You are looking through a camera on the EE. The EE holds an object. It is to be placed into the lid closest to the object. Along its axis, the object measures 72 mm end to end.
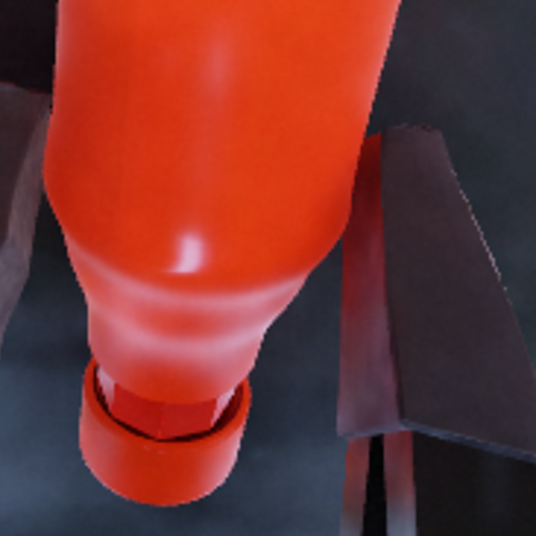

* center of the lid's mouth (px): (168, 383)
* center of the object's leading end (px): (165, 384)
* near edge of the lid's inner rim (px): (158, 438)
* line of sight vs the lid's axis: 42°
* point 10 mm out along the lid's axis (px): (178, 325)
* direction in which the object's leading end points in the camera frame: [-0.08, 0.58, 0.81]
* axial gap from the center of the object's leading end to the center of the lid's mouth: 3.8 mm
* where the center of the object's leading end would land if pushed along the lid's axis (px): (162, 405)

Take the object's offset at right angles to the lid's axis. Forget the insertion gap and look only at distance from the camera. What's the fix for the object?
Move it away from the camera.

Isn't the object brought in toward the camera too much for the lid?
Yes

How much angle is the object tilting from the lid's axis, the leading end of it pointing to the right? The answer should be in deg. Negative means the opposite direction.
0

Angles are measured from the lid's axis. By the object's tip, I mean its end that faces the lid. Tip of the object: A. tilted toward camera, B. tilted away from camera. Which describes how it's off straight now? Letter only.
B
